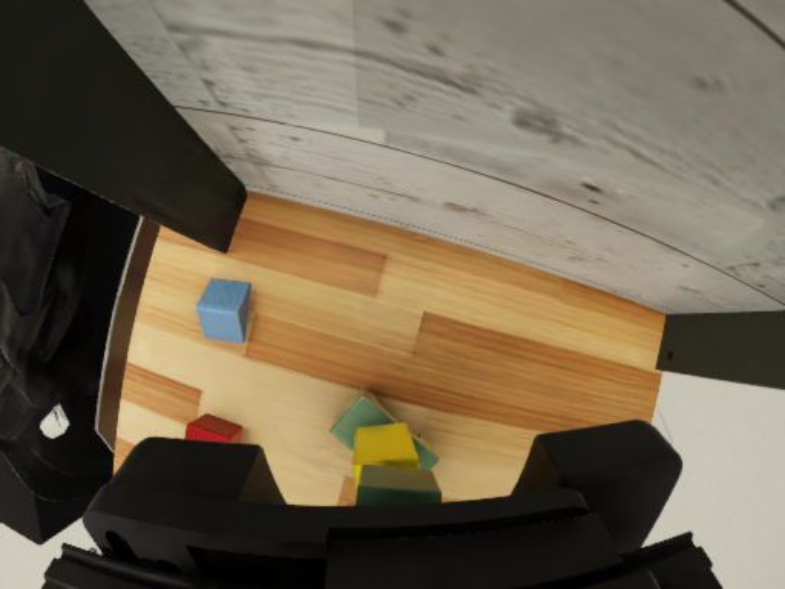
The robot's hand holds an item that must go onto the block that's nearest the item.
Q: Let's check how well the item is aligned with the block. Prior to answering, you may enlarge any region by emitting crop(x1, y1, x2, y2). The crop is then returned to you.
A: crop(300, 420, 460, 580)
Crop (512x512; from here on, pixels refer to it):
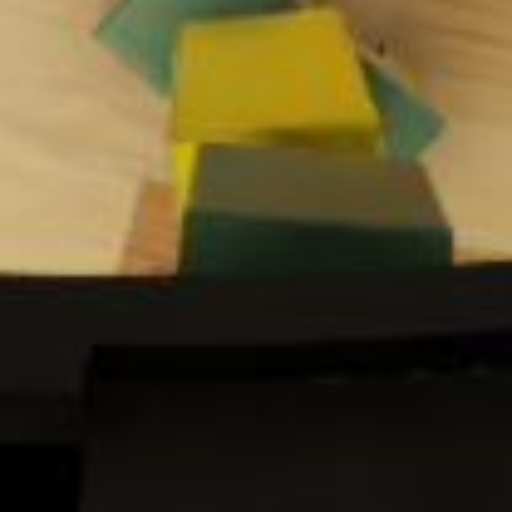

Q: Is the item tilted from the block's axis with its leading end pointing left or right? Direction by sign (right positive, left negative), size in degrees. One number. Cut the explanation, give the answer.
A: 0.9

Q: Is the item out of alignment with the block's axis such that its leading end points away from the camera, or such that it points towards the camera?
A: Away

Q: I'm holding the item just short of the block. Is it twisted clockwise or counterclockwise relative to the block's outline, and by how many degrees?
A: Clockwise, 12.0 degrees.

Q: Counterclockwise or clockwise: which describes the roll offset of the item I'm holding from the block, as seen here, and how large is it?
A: Clockwise, 12.0°.
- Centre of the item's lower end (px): [299, 252]
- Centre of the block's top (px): [282, 226]
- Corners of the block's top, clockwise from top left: [163, 141], [379, 118], [396, 303], [190, 325]
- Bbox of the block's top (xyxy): [163, 118, 396, 325]
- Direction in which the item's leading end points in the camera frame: [-0.03, 0.14, 0.99]
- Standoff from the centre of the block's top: 8.8 mm
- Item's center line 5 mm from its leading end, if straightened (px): [301, 269]
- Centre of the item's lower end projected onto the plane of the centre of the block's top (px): [295, 225]
